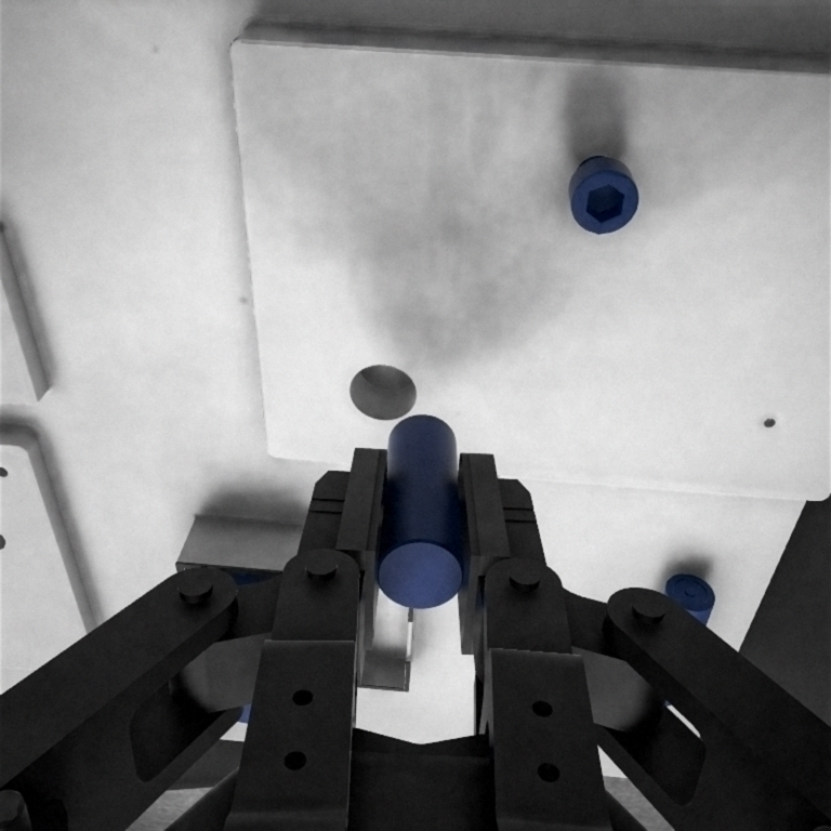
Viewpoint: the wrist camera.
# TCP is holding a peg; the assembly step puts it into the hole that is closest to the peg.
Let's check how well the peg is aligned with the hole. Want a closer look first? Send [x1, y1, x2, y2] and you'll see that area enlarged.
[290, 300, 690, 700]
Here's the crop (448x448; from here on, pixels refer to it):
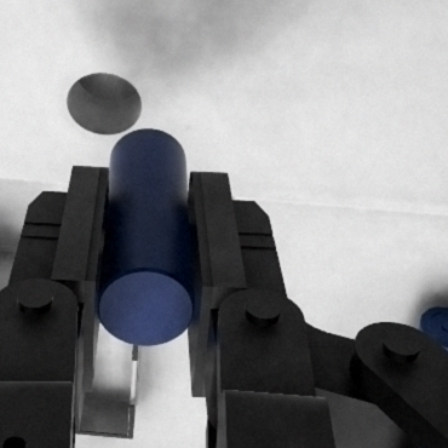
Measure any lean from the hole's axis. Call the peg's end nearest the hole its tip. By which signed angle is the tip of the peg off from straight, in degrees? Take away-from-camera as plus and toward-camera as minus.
+10°
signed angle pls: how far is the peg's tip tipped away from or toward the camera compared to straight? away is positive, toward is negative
+10°
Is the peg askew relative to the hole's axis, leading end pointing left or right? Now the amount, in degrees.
Left, 2 deg
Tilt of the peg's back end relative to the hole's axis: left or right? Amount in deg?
Right, 2 deg
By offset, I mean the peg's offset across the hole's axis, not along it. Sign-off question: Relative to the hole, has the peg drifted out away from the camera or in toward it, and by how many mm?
Out away from the camera, 1.1 mm
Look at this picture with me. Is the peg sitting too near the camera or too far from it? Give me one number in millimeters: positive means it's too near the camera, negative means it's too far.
-1.1 mm
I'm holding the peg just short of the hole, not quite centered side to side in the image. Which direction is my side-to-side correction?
Leftward.
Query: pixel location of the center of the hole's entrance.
(104, 104)
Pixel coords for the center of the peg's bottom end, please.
(147, 161)
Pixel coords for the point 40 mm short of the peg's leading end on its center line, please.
(146, 276)
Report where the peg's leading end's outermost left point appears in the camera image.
(110, 156)
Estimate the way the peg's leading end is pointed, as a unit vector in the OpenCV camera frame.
[0.01, -0.46, 0.89]
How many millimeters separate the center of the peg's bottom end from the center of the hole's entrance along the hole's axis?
16.4 mm
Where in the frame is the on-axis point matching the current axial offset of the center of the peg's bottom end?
(95, 149)
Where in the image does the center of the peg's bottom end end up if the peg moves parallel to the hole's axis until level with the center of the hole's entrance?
(153, 116)
